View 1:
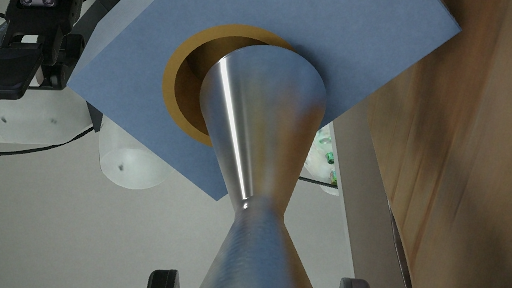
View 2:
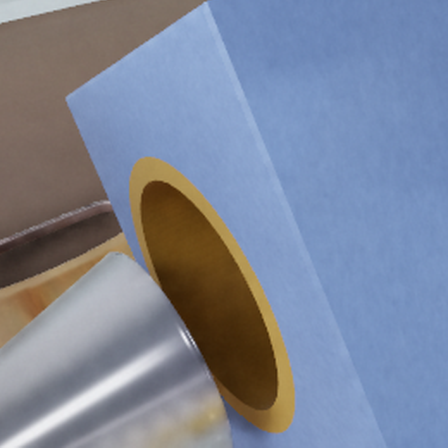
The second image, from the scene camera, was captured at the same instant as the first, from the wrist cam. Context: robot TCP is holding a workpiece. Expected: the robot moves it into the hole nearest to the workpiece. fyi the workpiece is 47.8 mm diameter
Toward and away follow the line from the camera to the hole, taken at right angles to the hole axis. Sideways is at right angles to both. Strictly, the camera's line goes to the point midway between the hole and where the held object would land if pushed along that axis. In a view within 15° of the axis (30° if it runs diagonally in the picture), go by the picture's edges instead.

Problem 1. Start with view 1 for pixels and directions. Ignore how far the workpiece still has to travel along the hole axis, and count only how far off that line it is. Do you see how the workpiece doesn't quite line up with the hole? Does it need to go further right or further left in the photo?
It needs to go further left.
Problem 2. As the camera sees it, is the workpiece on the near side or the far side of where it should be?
the near side
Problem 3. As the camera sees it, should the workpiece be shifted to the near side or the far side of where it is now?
the far side
